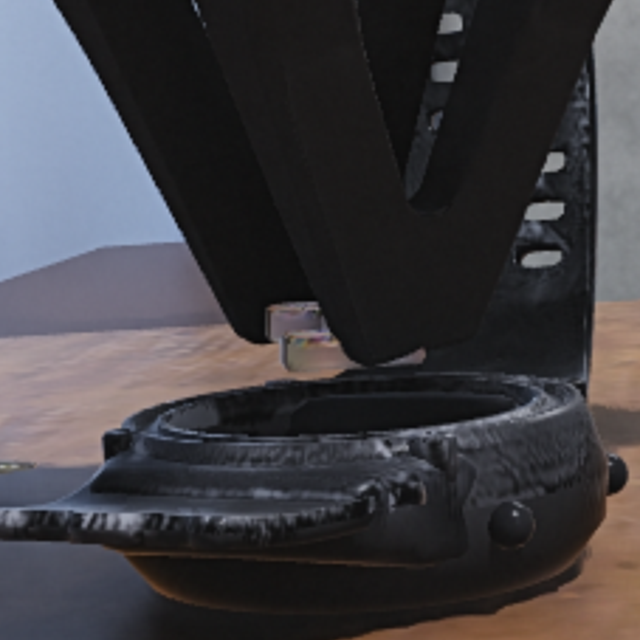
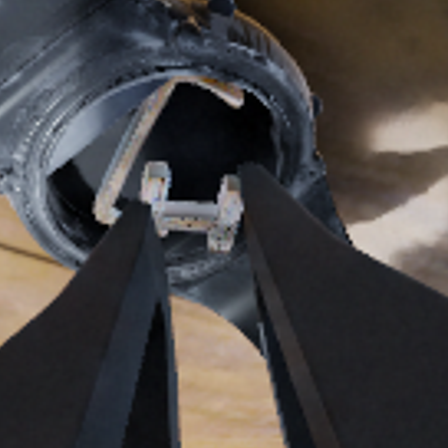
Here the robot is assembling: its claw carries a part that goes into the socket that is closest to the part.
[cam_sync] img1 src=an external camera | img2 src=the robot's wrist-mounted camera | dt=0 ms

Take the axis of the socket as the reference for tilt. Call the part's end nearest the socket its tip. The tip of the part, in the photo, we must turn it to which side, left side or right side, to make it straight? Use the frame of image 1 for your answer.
right
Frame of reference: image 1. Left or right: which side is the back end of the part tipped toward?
Right
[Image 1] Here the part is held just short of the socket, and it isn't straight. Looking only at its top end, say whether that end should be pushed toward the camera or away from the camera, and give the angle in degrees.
Away from the camera, 8.5°
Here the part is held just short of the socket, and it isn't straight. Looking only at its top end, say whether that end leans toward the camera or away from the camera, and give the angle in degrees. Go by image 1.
Toward the camera, 8.5°
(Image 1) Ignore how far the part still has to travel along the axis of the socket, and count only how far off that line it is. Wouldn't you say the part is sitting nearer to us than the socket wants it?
No
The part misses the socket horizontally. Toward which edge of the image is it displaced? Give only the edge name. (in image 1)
left
